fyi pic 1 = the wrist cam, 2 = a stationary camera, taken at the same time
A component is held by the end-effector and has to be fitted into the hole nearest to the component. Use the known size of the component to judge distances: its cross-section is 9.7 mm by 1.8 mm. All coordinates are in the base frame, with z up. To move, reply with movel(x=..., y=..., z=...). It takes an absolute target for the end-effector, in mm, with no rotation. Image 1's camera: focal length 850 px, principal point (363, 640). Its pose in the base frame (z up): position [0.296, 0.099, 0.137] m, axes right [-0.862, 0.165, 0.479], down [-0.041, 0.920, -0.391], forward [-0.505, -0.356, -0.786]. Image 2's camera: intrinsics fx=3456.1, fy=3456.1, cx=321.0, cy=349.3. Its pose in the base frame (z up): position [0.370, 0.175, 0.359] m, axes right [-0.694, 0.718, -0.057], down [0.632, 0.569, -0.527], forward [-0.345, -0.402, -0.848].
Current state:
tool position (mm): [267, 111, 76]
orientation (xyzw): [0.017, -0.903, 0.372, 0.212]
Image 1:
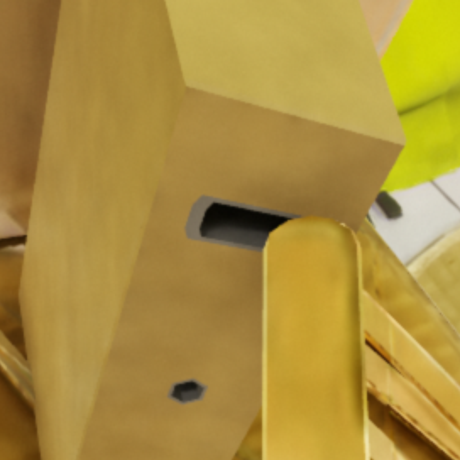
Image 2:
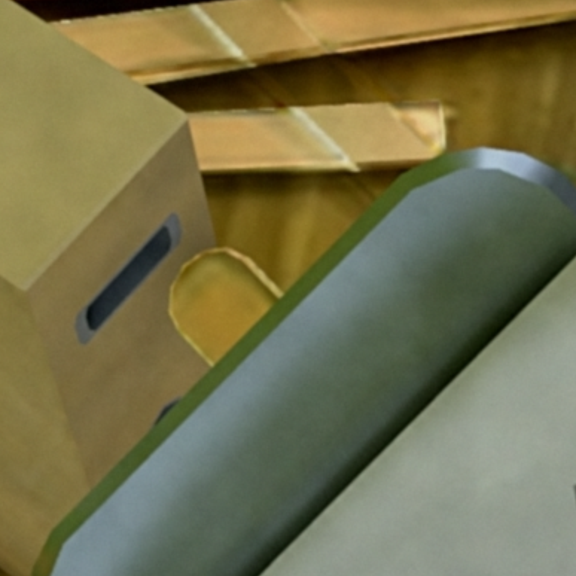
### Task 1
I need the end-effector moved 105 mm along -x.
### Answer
movel(x=162, y=111, z=76)
